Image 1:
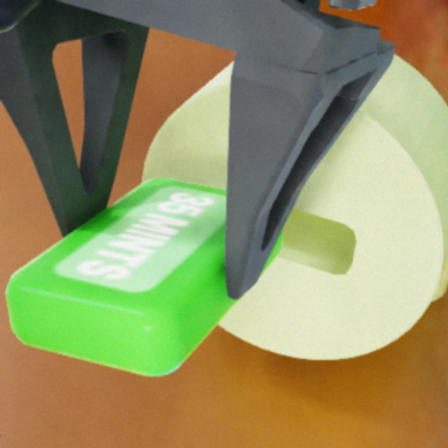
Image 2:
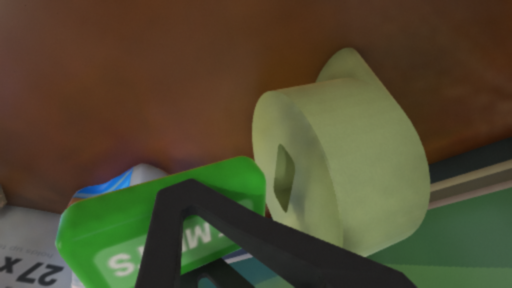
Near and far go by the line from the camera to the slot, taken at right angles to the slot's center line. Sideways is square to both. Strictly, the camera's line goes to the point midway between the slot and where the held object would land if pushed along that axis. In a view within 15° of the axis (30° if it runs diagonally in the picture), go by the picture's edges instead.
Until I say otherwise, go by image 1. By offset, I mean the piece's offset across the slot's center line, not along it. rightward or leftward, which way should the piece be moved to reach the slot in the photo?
rightward
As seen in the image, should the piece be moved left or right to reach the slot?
Right
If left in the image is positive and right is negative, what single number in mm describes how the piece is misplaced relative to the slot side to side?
+22.4 mm
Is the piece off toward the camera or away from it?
toward
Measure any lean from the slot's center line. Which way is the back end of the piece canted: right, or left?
It's canted left.
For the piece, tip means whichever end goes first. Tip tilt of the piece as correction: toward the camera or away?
As correction, the tip should be tilted 3° toward the camera.
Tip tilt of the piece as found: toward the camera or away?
As found, the tip is tilted 3° away from the camera.
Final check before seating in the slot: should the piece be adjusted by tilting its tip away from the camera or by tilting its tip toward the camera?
It should be adjusted by tilting its tip 3° toward the camera.
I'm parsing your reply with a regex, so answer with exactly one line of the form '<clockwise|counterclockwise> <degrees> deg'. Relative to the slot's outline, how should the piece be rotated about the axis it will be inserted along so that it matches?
clockwise 7 deg
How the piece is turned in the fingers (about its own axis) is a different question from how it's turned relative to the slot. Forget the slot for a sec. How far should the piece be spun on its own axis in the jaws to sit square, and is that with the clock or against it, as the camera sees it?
7 degrees with the clock
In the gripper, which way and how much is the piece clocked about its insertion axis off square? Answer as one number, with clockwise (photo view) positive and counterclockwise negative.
-7°
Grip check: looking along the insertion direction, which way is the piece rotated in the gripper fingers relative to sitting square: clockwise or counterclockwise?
Counterclockwise
